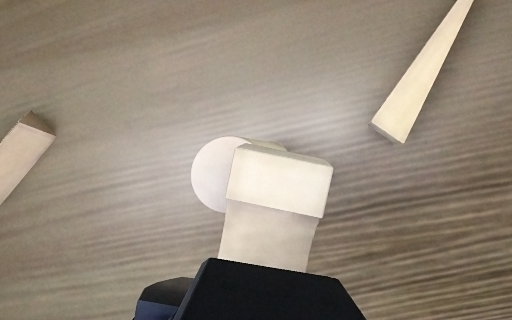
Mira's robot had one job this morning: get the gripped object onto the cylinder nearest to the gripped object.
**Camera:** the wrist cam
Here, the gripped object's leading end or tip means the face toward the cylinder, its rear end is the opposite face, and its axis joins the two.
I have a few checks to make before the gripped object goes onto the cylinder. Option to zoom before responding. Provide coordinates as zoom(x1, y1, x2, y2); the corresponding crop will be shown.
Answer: zoom(80, 30, 370, 320)
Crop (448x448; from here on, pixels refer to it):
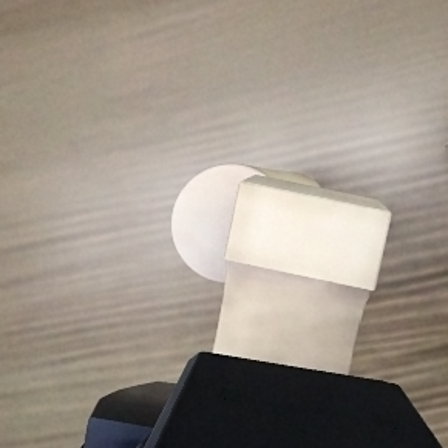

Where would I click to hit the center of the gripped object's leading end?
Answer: (288, 318)

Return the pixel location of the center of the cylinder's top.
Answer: (228, 223)

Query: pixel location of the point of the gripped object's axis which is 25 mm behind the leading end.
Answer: (283, 350)

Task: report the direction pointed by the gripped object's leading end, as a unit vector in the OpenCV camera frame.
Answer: [0.07, -0.07, 1.00]

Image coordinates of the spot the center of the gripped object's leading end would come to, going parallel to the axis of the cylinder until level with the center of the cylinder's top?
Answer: (292, 313)

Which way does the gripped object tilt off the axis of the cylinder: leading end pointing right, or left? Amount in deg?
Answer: Left, 7.0°

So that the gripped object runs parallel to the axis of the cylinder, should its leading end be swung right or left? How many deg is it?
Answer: Right, 7.0°

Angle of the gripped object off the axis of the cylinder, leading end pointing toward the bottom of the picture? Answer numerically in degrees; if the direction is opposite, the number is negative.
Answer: -2.5

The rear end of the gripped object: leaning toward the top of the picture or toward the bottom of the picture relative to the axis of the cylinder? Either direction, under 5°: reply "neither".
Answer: neither

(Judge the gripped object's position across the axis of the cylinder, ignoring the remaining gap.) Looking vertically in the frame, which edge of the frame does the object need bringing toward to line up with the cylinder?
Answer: The top edge

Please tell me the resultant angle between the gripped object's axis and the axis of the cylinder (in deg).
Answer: 7.4°
